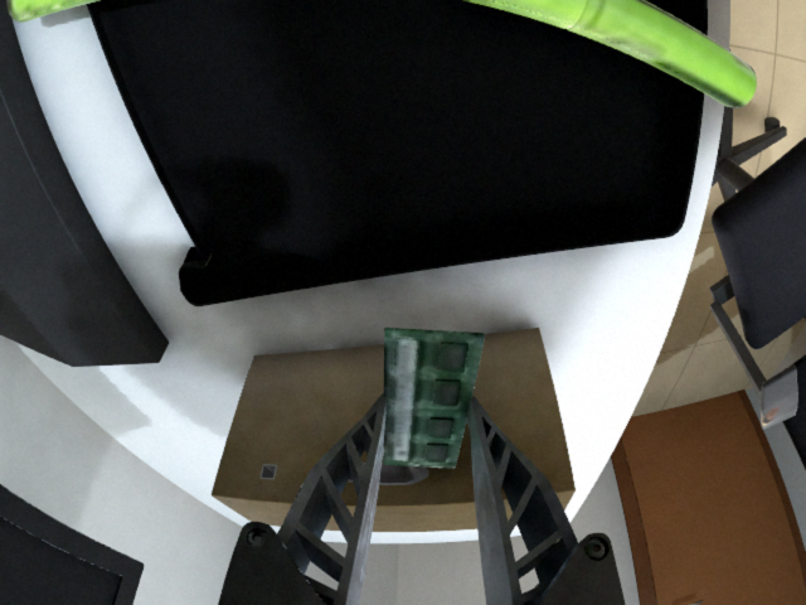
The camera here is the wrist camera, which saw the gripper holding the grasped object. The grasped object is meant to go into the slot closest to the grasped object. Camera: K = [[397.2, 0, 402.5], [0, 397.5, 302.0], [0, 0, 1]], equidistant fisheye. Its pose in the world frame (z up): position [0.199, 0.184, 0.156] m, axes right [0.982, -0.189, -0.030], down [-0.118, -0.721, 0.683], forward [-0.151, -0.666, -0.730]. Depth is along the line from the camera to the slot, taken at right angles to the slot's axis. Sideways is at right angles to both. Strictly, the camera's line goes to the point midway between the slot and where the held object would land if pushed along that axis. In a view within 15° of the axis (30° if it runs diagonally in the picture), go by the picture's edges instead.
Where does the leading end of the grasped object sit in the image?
(419, 466)
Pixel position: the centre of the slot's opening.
(381, 473)
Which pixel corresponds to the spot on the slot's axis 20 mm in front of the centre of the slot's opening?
(369, 454)
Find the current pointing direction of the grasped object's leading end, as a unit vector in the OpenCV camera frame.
[-0.04, 0.84, 0.54]
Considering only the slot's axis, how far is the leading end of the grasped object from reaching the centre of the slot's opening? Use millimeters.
14.3 mm
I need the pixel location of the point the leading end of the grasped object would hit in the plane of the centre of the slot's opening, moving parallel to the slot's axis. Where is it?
(424, 479)
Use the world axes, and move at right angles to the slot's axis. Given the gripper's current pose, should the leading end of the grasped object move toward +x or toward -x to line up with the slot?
-x
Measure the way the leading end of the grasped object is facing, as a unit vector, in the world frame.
[-0.22, -0.96, 0.18]
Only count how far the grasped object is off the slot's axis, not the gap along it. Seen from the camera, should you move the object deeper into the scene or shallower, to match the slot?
Deeper
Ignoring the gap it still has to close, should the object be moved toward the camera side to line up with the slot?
No
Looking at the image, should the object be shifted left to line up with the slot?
Yes
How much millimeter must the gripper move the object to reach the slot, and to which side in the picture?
15.4 mm to the left
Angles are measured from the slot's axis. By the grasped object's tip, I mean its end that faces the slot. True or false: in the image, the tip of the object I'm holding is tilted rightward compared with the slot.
False
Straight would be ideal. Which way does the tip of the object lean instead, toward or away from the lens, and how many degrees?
Toward the lens, 3°
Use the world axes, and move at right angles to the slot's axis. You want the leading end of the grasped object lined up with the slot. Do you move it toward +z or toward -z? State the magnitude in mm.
-z, 3.5 mm
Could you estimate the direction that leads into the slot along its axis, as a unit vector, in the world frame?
[0.00, -1.00, 0.00]
